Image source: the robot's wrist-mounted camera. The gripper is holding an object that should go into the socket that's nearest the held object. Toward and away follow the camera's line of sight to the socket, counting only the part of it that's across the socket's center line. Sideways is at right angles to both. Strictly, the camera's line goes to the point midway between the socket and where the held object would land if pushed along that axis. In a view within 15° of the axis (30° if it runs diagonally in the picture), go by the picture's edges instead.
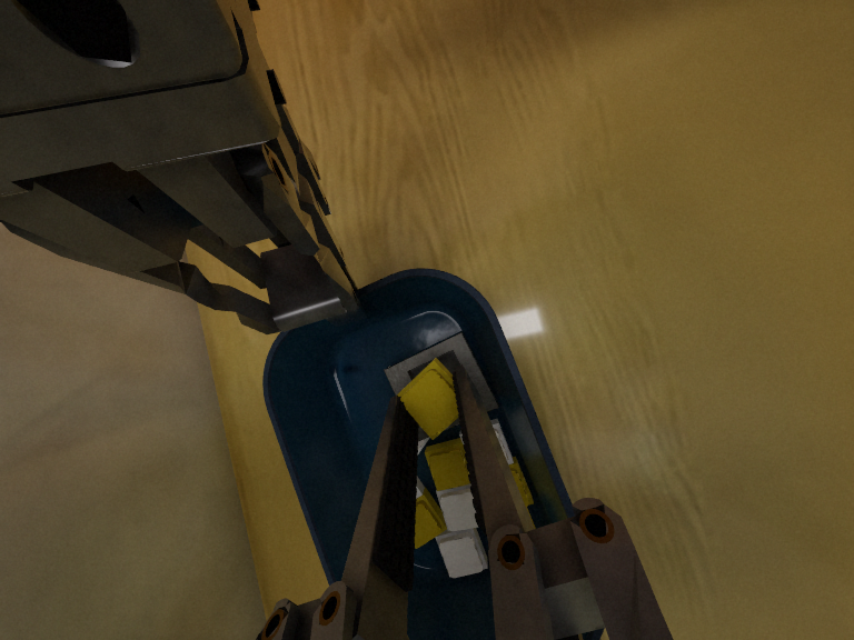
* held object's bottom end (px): (435,395)
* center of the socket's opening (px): (441,384)
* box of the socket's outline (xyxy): [407, 349, 476, 418]
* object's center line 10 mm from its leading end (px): (432,400)
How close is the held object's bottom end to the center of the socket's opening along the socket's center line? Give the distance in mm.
Hard to tell at this size: probably 24 to 43 mm. A closer look would settle it.
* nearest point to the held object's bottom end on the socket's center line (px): (434,397)
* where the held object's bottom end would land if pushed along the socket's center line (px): (441,381)
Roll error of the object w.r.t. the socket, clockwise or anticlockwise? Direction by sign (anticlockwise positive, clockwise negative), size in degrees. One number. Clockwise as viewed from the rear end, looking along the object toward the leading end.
18
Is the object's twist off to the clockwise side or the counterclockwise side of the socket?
counterclockwise
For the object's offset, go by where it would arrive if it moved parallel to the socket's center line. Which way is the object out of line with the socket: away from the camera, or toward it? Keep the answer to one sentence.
It is out of line toward the camera.
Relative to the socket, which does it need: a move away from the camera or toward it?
away
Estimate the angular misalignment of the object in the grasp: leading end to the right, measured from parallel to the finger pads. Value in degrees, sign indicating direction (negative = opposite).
0
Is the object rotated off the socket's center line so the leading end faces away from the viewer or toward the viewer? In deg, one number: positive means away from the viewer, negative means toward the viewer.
-1
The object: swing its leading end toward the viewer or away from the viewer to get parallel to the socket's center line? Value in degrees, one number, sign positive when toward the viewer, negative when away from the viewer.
-1
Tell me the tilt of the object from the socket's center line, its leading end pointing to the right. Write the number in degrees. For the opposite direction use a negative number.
0
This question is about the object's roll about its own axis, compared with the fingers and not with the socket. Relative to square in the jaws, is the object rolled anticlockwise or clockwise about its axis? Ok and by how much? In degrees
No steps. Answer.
anticlockwise, 17°
